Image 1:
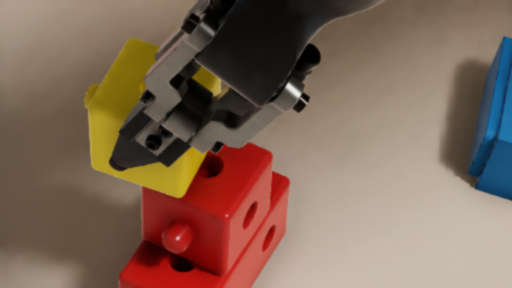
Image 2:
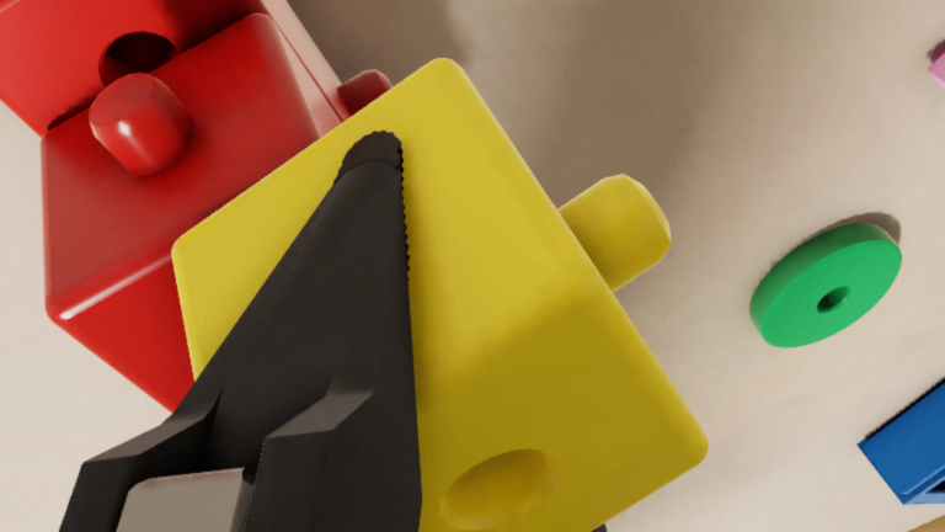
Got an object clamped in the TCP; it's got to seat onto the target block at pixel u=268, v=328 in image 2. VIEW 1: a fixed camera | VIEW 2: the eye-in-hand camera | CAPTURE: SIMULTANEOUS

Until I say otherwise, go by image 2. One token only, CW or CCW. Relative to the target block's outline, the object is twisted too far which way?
CCW

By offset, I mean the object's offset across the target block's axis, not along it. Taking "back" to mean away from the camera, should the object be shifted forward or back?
back

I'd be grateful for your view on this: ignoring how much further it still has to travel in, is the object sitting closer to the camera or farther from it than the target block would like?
closer

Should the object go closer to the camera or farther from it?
Farther

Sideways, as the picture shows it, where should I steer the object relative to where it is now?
Further left

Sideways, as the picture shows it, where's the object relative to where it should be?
Too far right

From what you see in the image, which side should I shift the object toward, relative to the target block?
The left
